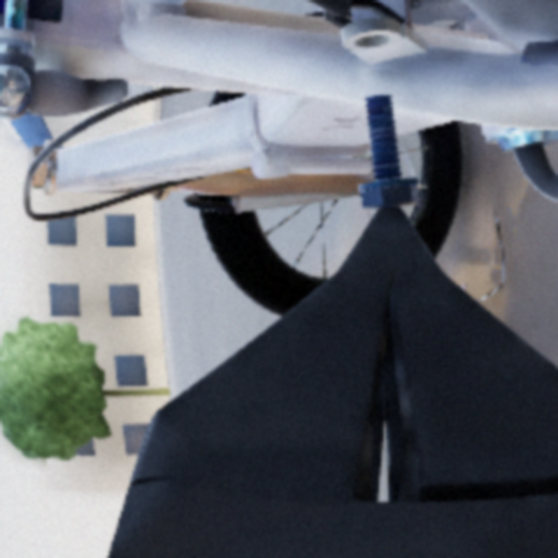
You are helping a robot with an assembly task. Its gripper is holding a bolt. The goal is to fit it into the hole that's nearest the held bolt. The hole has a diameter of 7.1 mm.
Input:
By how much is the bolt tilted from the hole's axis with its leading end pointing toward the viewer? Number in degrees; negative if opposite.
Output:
2

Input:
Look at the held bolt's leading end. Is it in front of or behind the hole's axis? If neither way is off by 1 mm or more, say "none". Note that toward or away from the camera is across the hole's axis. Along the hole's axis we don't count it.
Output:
Behind

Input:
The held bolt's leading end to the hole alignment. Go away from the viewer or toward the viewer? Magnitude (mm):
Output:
Toward, 3.2 mm

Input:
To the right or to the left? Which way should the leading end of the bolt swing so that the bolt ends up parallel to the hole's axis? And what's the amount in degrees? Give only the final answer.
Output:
Right, 1°
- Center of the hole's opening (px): (372,41)
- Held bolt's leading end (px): (378,97)
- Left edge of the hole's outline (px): (354,43)
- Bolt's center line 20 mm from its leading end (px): (390,196)
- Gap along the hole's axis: 11.0 mm
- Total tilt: 2°
